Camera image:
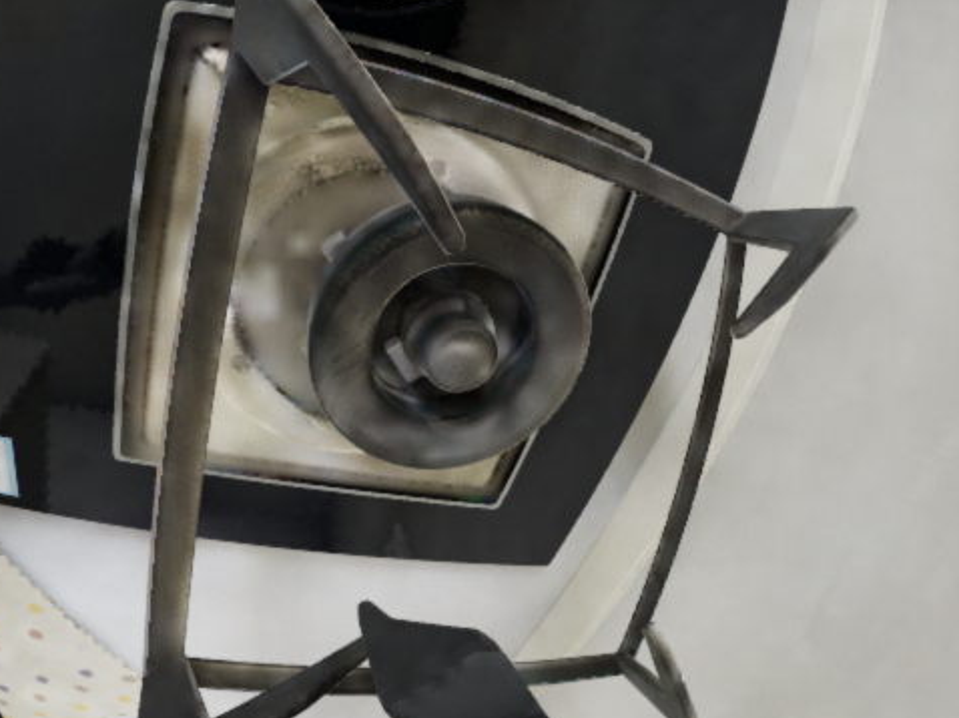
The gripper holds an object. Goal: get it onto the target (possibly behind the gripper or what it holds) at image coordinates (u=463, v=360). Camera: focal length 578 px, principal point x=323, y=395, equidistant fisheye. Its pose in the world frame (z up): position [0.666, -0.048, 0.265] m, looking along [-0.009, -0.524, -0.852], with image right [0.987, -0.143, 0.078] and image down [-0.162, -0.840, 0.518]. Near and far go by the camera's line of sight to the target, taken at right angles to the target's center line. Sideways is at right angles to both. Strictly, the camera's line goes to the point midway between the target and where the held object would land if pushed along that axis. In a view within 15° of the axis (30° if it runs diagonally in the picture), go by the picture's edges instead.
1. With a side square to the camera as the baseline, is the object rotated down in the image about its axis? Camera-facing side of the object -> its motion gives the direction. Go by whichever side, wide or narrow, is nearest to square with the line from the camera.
Yes
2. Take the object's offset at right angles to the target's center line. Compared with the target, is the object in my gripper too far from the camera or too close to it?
It's too far from the camera.
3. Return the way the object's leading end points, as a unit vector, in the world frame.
[-0.15, -0.32, -0.93]
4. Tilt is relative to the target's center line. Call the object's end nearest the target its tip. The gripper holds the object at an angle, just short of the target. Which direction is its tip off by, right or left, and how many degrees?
Left, 16 degrees
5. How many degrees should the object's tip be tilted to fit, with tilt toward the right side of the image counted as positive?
16°
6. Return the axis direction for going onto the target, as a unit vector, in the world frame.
[0.00, 0.00, -1.00]
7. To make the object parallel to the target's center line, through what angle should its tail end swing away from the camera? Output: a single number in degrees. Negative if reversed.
13
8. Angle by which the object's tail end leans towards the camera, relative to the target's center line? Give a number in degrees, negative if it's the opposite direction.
13
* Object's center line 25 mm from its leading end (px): x=535, y=451
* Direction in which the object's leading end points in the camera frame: [-0.18, -0.19, 0.97]
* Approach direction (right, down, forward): [-0.08, -0.52, 0.85]
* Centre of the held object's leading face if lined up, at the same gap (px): x=501, y=423
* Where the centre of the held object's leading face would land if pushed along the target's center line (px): x=462, y=368
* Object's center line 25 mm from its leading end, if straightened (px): x=523, y=477
